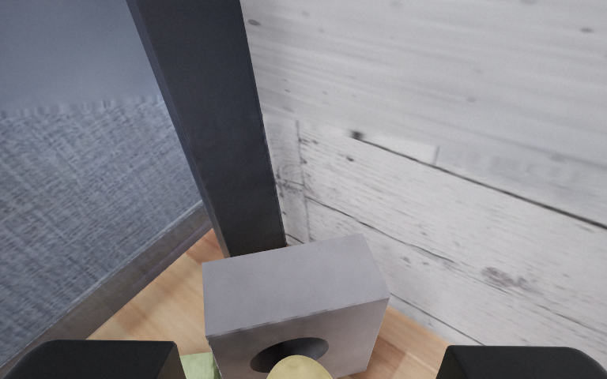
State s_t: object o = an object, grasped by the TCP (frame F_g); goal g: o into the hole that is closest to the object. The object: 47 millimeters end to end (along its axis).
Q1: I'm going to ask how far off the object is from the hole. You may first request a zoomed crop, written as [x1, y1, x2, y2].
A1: [230, 239, 370, 379]
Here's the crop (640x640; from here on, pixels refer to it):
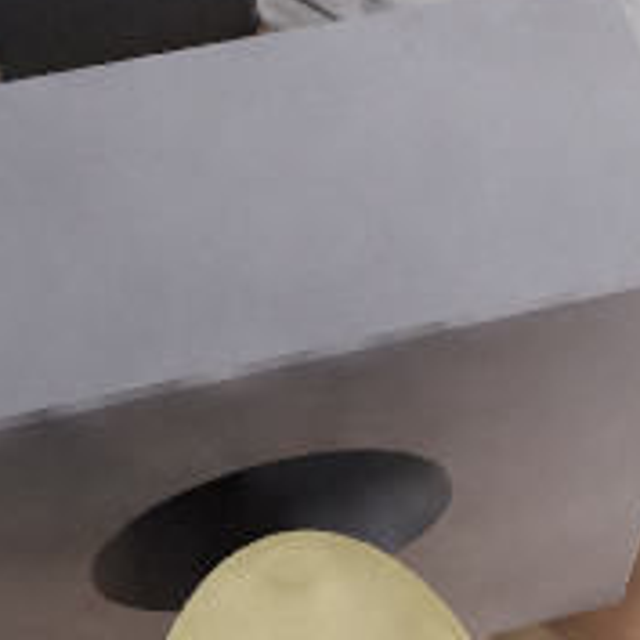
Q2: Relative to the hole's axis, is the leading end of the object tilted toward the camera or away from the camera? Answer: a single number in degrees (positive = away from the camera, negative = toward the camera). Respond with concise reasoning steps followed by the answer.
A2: If it were straight, the object would be seen about 69° from end-on
It's seen about 66° from end-on
Its back end leans 69 - 66 = 3° toward the camera, so its leading end points away from the camera
Answer: 3
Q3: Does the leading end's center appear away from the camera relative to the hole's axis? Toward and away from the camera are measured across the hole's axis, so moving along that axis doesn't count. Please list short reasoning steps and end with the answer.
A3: Leading end at (277, 545), hole at (275, 535)
Gap along the axis ≈ 2.5 mm
Pushed straight in, it lands at (271, 519)
Its miss has a component of 16.6 px toward the camera
Scale that way ≈ 4.19 px/mm
Offset = 16.6 / 4.19 = 4.0 mm
Answer: no
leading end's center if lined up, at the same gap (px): (280, 561)
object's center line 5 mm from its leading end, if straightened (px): (288, 599)
